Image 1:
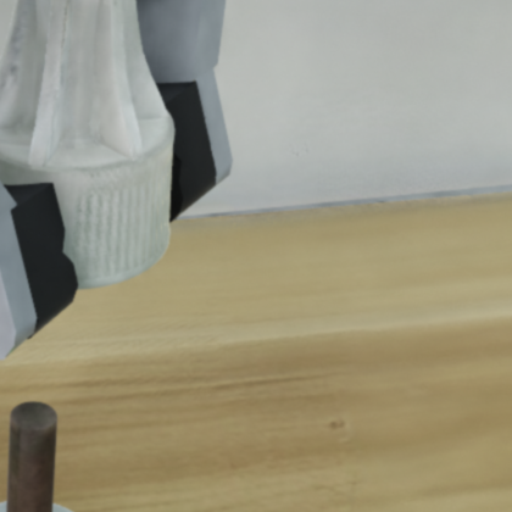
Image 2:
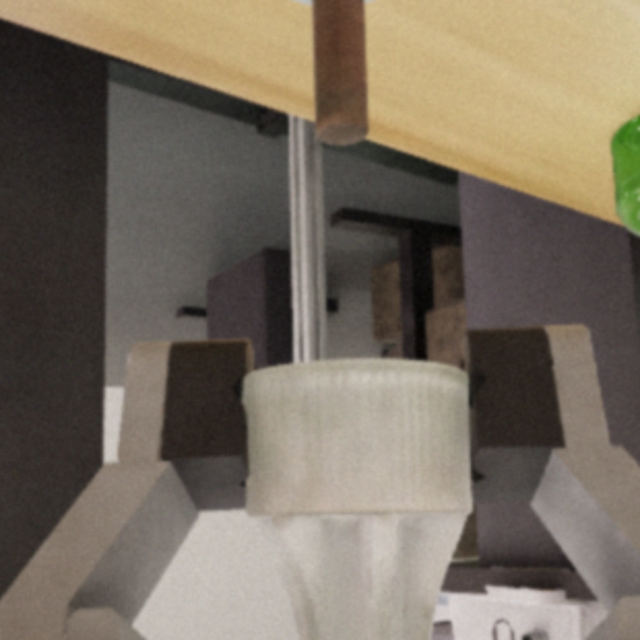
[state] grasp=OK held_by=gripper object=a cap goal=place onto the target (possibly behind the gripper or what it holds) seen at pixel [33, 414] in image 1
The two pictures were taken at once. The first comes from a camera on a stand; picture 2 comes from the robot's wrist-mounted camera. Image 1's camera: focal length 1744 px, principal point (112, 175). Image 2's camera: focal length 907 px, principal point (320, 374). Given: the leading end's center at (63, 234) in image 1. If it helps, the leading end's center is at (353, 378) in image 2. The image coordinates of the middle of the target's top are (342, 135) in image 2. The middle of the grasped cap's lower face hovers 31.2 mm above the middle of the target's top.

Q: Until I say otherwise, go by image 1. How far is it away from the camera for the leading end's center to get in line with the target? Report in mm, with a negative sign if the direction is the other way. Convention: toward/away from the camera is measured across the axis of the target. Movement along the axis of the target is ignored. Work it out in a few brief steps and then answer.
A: Image 1: leading end at (63, 234), target at (33, 414)
Image 2: leading end at (353, 378), target at (342, 135)
Let g be the gap along the axis, d the offset away from image 1's camera, and s the offset to the right in image 1
s ≈ 2.8 mm
In image 1 it looks 24.2 mm out along the axis: 0.8 g + 0.6 d = 24.2
In image 2 it looks 29.8 mm out along the axis: 0.91 g - 0.22 d + 0.34 s = 29.8
Solving: g = 31.3 mm, d = -1.5 mm
So: +1.5
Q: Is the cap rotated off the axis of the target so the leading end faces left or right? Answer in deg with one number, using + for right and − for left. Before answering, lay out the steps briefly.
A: Leading end at (63, 234)
30 mm back along its center line: (73, 31)
If it were straight, that would be at (74, 32)
The difference has a component of 1.0 px left
At about 7.88 px/mm, that's 1.0 / 7.88 = 0.1 mm
Its rear end leans asin(0.1 / 30) = 0° that way
So: 0
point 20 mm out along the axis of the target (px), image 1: (39, 298)
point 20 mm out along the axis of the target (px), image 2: (346, 286)
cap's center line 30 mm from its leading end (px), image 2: (362, 622)
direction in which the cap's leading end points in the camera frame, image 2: [-0.03, -0.99, 0.17]
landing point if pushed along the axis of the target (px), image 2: (346, 145)
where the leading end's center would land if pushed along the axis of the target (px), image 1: (53, 420)
